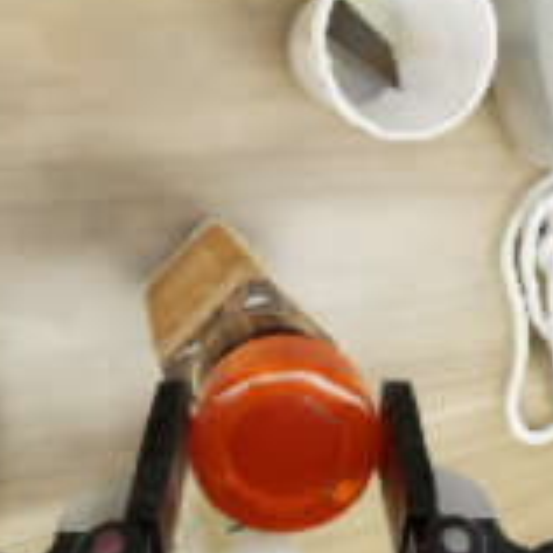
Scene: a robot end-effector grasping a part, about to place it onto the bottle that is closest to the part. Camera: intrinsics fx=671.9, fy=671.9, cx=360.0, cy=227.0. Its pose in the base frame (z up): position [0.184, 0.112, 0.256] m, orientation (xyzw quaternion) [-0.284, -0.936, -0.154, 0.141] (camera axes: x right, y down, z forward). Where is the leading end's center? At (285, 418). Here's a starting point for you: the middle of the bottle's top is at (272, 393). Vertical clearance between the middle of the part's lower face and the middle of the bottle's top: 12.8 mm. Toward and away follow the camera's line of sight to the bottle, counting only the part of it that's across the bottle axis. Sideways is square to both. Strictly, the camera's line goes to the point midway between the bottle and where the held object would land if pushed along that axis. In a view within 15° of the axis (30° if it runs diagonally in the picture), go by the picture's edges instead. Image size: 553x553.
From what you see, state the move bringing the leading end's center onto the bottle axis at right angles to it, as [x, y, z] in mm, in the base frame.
[-0.2, -0.8, 0.0]
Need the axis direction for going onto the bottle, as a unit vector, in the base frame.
[0.00, 0.00, -1.00]
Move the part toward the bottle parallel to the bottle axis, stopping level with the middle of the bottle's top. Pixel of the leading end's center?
(273, 396)
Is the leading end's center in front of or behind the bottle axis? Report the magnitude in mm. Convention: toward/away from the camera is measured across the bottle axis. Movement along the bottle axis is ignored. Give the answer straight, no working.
1 mm behind
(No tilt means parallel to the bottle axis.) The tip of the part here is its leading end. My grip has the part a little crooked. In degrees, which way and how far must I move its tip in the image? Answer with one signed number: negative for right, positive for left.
12°
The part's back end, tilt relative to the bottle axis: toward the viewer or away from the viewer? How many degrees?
6° toward
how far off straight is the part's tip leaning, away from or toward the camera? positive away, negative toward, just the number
+6°
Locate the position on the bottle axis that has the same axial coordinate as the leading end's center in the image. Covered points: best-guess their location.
(284, 415)
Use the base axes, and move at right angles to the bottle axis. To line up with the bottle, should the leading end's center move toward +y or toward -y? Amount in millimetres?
1 mm -y
